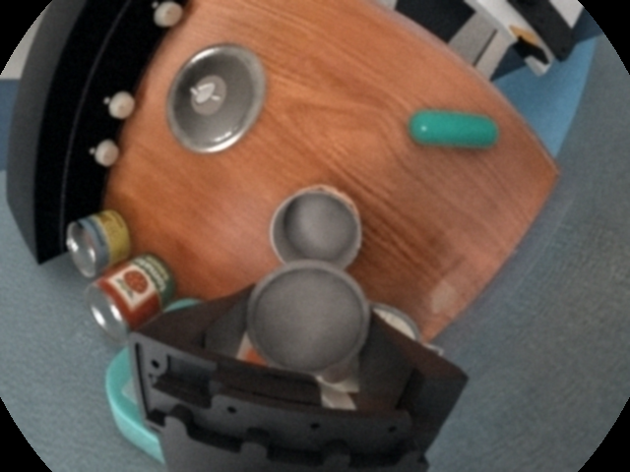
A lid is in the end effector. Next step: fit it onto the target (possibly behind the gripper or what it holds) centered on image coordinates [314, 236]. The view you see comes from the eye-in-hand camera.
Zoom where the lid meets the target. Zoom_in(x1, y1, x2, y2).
zoom_in(180, 130, 480, 430)
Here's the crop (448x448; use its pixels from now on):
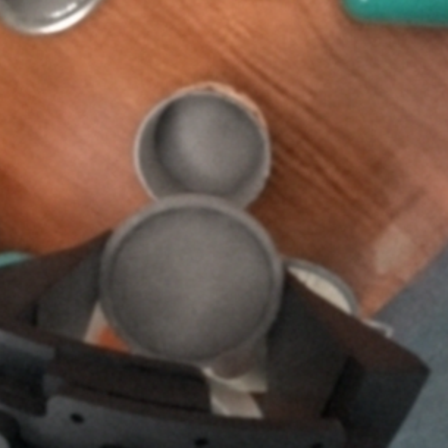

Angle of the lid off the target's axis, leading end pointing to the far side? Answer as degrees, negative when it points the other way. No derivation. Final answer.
21

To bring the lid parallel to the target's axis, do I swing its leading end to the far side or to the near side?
Near side
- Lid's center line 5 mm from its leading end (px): (190, 287)

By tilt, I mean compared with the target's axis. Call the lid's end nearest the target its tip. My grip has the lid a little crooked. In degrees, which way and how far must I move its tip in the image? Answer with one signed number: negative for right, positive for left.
-5°

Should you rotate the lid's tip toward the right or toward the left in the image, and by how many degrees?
Toward the right, 5°
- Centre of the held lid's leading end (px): (190, 282)
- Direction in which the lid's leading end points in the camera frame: [-0.05, 0.02, 1.00]
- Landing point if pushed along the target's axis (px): (205, 226)
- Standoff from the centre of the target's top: 45.5 mm

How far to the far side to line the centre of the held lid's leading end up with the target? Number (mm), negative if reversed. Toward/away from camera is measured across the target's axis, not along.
-31.6

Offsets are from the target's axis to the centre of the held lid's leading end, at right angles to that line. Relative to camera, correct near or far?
Near
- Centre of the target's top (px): (200, 159)

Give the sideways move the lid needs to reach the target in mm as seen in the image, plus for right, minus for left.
-11.7 mm

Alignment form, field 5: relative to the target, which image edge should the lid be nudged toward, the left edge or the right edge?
Left edge
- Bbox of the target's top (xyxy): [133, 89, 271, 222]
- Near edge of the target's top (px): (222, 92)
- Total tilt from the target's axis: 22°
